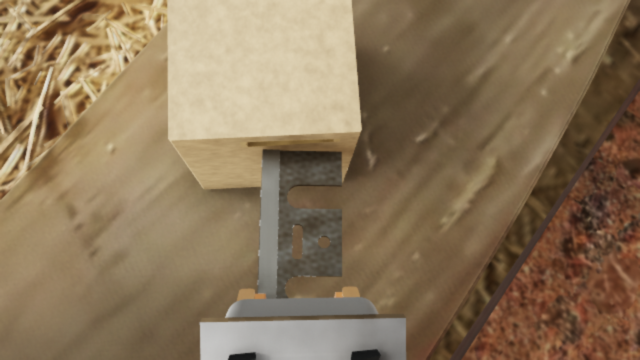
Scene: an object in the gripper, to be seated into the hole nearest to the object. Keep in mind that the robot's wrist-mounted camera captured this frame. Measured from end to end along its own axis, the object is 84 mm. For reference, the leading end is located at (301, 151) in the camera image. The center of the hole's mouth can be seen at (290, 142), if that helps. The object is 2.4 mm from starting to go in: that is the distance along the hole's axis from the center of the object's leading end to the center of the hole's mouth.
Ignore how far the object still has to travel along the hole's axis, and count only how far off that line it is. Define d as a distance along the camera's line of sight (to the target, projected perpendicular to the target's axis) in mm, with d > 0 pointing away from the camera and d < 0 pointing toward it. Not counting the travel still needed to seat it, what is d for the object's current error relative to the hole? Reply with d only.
2.1
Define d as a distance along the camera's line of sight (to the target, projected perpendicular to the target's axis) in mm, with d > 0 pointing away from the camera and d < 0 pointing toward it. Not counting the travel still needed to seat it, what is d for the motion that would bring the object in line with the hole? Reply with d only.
-2.1
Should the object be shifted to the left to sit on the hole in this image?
Yes
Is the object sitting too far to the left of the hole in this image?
No
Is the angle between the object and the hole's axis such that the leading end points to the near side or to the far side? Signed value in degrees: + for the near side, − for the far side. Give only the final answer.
-3
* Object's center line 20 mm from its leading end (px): (300, 214)
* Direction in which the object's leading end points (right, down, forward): [0.01, -0.96, 0.27]
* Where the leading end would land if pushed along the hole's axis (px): (301, 143)
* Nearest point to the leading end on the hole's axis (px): (290, 150)
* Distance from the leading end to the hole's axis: 4.0 mm
